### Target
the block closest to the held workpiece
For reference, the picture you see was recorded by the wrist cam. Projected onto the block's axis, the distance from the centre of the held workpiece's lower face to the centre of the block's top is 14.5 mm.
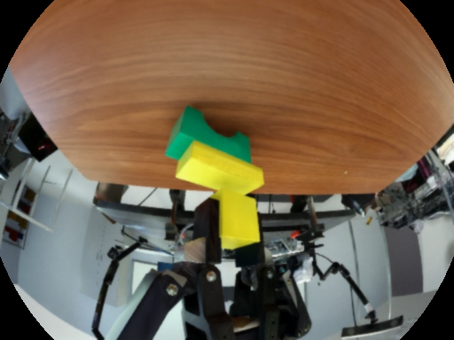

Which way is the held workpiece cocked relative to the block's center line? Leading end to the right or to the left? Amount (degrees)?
2° left
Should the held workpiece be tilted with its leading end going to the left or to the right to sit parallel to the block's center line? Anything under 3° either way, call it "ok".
ok
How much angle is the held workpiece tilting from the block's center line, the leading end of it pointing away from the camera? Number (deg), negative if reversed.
+5
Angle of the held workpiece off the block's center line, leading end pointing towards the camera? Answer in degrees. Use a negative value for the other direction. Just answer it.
-5
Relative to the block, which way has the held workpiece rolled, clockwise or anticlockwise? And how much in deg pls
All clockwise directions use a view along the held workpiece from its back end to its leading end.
1° clockwise
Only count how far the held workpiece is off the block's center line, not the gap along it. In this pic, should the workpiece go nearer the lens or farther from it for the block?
Nearer
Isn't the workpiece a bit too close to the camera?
No
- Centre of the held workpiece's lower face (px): (227, 201)
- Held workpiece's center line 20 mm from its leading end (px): (227, 229)
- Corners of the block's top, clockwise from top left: (190, 157), (264, 184), (241, 197), (174, 177)
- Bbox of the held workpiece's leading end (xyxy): [198, 186, 256, 213]
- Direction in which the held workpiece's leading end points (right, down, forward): [-0.03, -0.79, 0.61]
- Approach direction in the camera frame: [0.00, -0.84, 0.55]
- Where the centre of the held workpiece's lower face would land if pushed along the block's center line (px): (227, 183)
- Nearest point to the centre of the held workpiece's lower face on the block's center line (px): (220, 200)
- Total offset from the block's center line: 5.5 mm
